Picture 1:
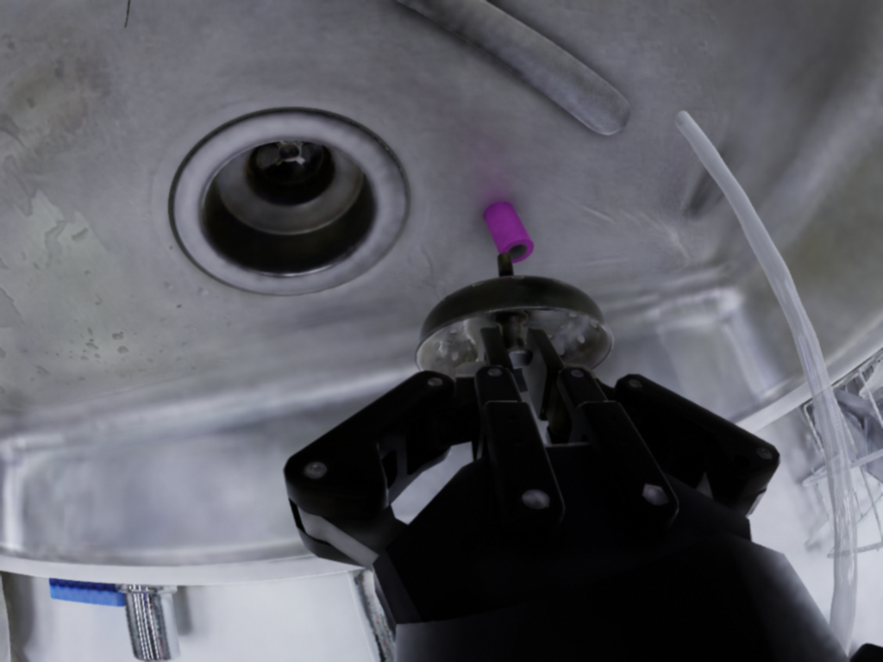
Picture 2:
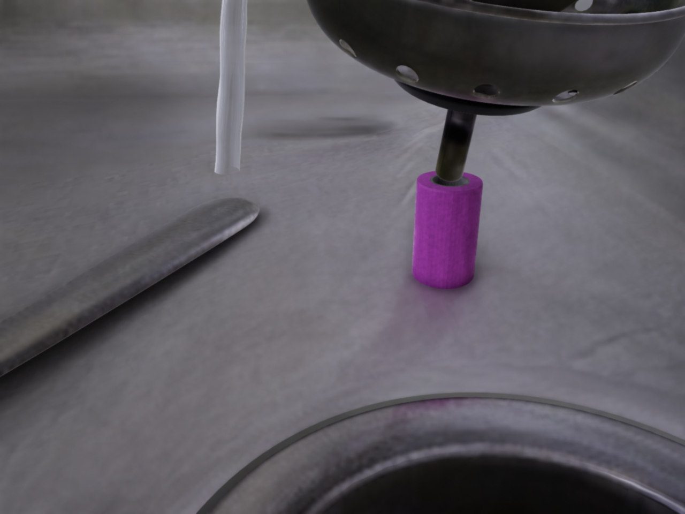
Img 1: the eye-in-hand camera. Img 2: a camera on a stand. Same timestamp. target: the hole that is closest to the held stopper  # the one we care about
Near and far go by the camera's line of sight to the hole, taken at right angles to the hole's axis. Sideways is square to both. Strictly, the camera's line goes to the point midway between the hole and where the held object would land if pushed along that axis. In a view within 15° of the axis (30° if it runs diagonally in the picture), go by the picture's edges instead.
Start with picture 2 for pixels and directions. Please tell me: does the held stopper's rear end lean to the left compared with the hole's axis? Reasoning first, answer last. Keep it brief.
Leading end at (448, 176)
30 mm back along its center line: (474, 57)
If it were straight, that would be at (457, 48)
The difference has a component of 17.1 px to the right
At about 4.61 px/mm, that's 17.1 / 4.61 = 3.7 mm
Its rear end leans asin(3.7 / 30) = 7° that way, so its leading end points to the left
Answer: No
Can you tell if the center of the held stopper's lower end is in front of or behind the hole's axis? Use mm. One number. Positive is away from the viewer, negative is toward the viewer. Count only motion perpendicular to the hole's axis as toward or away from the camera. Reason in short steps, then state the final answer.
Picture 2: leading end at (448, 176), hole at (449, 180)
Picture 1: leading end at (504, 255), hole at (517, 251)
Let g be the gap along the axis, d the offset away from picture 2's camera, and s the offset to the right in picture 2
s ≈ -0.4 mm
In picture 2 it looks 0.9 mm out along the axis: 0.95 g + 0.31 d = 0.9
In picture 1 it looks -6.4 mm across the axis (right is positive): 0.72 d - 0.69 s = -6.4
Solving: g = 4.0 mm, d = -9.3 mm
Answer: -9.3
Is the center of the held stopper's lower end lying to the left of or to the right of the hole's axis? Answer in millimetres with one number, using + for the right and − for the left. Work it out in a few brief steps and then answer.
Leading end at (448, 176), hole at (449, 180)
Gap along the axis ≈ 4.1 mm
Pushed straight in, it lands at (447, 192)
Its miss has a component of 1.7 px to the left
Scale that way ≈ 3.99 px/mm
Offset = 1.7 / 3.99 = 0.4 mm
Answer: -0.4
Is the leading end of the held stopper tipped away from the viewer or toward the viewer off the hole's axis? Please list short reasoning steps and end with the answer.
If it were straight, the held stopper would be seen about 72° from end-on
It's seen about 60° from end-on
Its rear end leans 72 - 60 = 12° toward the viewer, so its leading end points away from the viewer
Answer: Away
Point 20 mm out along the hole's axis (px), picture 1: (532, 284)
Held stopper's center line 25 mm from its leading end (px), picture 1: (509, 302)
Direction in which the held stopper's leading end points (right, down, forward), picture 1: [-0.01, -0.88, 0.47]
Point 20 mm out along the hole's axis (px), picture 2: (455, 102)
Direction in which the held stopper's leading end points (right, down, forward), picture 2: [-0.09, 0.78, 0.62]
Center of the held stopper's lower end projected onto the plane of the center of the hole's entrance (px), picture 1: (501, 249)
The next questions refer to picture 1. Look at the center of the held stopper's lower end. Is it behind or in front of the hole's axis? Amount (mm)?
6.7 mm in front
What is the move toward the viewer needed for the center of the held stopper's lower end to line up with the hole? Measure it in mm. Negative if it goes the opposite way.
-6.7
